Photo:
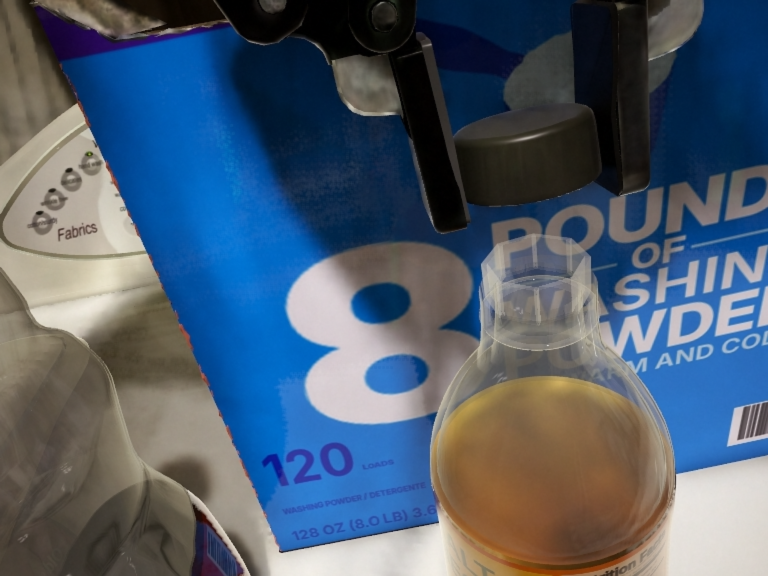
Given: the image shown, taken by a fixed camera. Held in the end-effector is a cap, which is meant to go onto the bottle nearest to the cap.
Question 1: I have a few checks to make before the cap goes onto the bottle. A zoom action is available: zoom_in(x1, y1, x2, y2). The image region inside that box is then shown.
zoom_in(380, 90, 630, 340)
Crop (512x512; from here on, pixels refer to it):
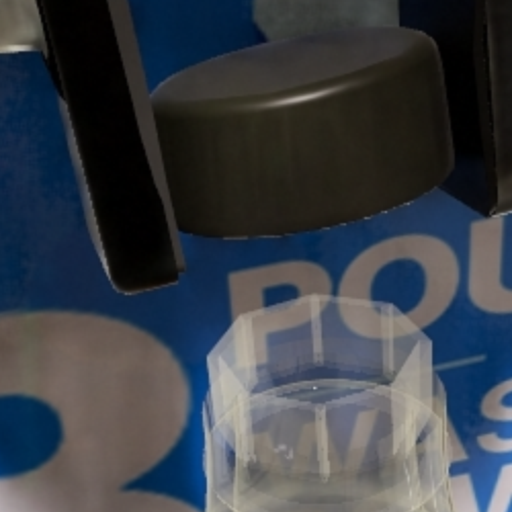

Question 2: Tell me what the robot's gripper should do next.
Tilt the cap's top 5° right and 10° towards the camera, pivoting on its lower end. Then push it straight on.
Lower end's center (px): (304, 188)
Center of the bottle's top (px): (316, 347)
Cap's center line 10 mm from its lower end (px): (290, 94)
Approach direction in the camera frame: [0.18, 0.81, 0.55]
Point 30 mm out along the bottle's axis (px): (302, 96)
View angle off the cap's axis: 74°

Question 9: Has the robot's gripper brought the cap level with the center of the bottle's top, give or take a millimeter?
No
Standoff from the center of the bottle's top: 19.8 mm
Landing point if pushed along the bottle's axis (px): (313, 346)
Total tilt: 11°
